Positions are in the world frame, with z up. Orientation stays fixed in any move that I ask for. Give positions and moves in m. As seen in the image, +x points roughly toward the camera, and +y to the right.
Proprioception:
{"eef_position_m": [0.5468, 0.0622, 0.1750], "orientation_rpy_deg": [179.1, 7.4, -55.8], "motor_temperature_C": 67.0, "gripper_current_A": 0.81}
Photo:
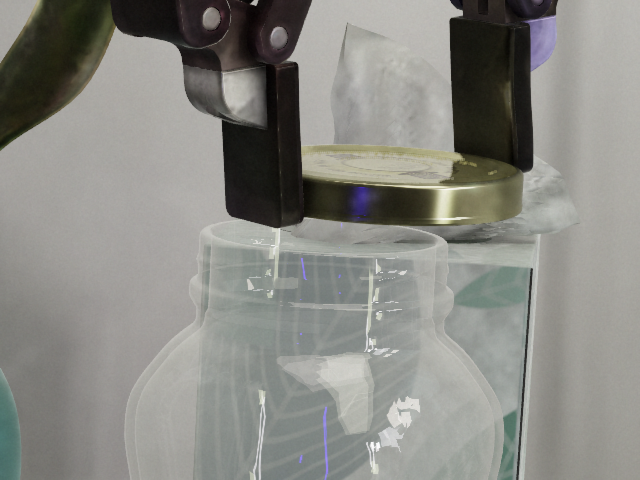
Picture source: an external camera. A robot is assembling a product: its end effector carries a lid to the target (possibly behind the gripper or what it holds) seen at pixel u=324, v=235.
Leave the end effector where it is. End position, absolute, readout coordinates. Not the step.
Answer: [0.5468, 0.0622, 0.1750]
